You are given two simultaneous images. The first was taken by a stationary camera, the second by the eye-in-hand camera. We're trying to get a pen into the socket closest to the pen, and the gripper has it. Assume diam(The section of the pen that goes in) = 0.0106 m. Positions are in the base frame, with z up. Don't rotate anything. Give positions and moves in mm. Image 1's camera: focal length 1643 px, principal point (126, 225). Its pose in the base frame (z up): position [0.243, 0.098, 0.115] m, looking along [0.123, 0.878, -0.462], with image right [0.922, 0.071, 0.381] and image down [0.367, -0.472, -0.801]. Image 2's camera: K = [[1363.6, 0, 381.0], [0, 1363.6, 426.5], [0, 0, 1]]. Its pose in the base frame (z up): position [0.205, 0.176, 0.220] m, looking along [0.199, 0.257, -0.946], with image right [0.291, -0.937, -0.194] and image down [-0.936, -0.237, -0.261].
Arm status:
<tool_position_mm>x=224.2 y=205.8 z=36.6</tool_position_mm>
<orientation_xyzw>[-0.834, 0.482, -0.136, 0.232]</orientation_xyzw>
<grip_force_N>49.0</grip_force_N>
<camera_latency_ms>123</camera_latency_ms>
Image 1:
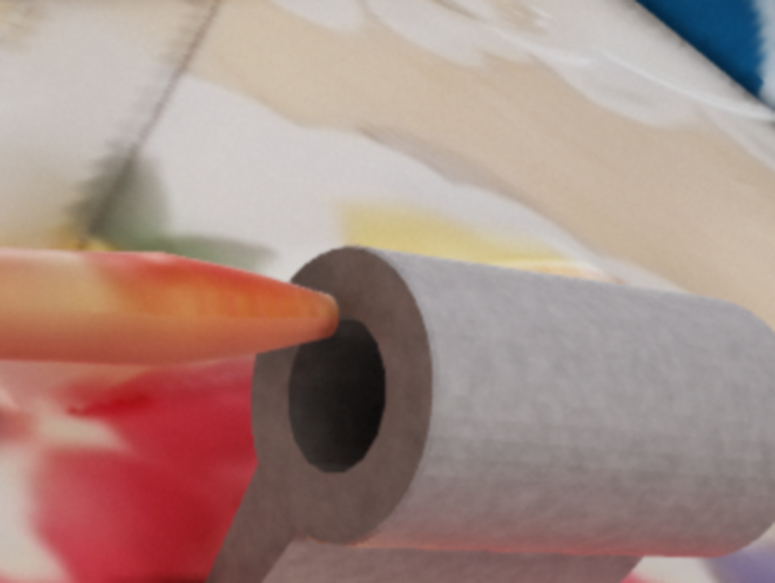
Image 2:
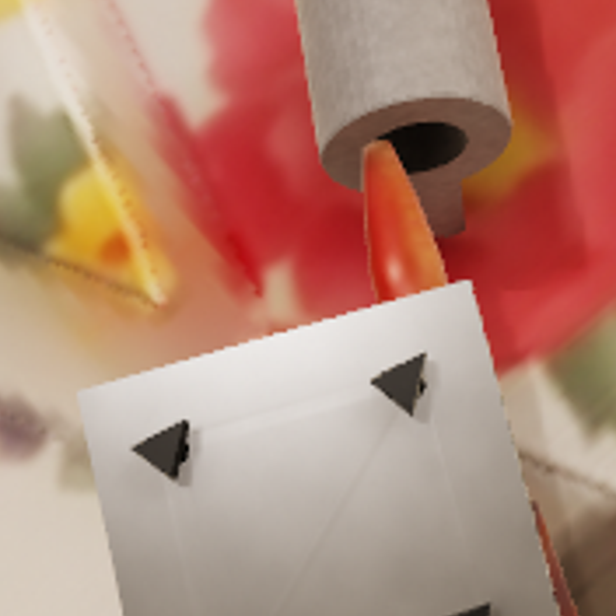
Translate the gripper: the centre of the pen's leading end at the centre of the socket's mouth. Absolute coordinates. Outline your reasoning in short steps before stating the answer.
Now at x=224.2 y=205.8 z=36.6
Move by x=3.5 y=-4.2 z=-5.4
x: 224.2 + 3.5 = 227.7
y: 205.8 - 4.2 = 201.6
z: 36.6 - 5.4 = 31.2
=> x=227.7 y=201.6 z=31.2
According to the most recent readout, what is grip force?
49.0 N
